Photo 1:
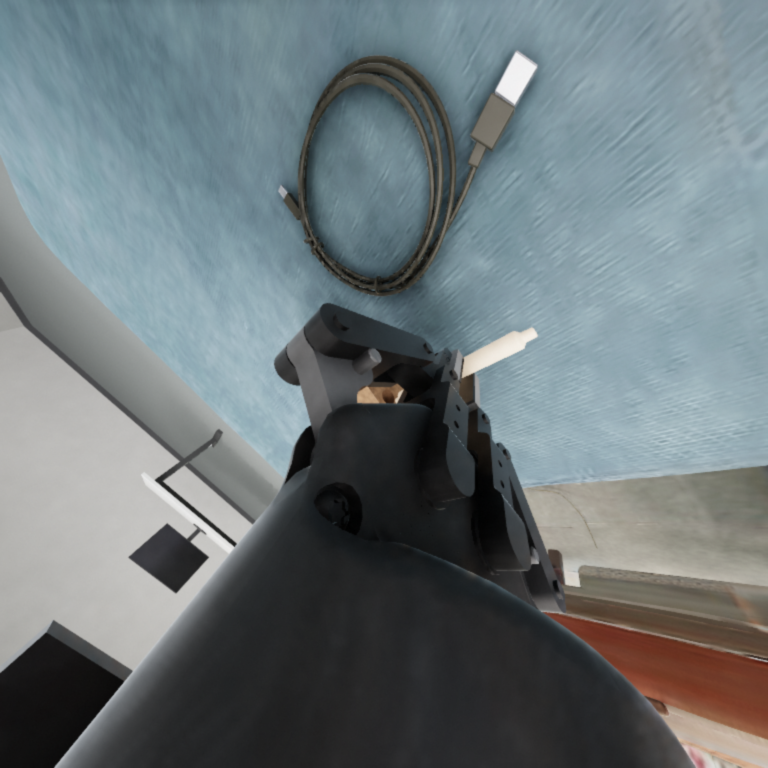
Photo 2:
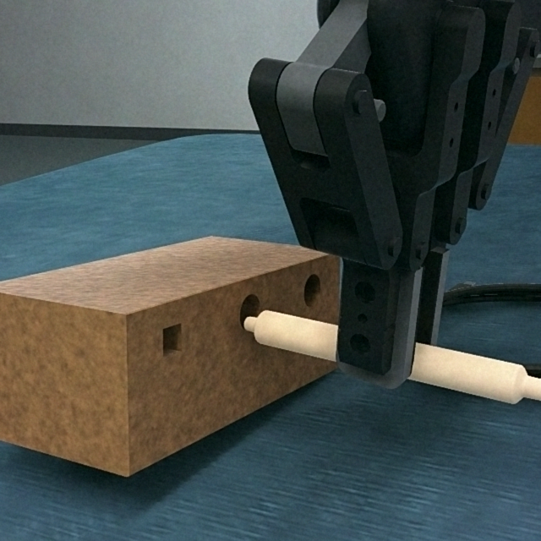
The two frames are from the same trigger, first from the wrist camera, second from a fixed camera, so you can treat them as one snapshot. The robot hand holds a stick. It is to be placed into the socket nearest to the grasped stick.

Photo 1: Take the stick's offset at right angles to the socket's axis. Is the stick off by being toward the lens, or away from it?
Away from the lens, 3.0 mm.
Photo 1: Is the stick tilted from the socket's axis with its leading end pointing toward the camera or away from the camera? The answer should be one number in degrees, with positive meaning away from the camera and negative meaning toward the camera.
-3
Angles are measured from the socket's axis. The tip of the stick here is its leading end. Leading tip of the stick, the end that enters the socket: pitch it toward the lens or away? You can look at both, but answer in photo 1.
Away
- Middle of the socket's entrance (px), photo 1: [388, 397]
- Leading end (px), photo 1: [396, 401]
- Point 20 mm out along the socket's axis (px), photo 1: [406, 387]
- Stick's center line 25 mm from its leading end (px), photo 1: [421, 388]
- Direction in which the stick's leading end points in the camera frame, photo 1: [-0.68, 0.40, 0.61]
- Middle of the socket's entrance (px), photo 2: [250, 312]
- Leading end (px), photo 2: [246, 323]
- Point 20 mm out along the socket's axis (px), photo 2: [301, 320]
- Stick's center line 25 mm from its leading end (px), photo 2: [312, 338]
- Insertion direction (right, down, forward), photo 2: [-0.85, -0.11, 0.52]
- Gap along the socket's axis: 2.7 mm
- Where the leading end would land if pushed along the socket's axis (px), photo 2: [239, 321]
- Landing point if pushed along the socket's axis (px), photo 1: [394, 402]
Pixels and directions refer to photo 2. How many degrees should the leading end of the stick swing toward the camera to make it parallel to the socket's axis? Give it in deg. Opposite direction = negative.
0
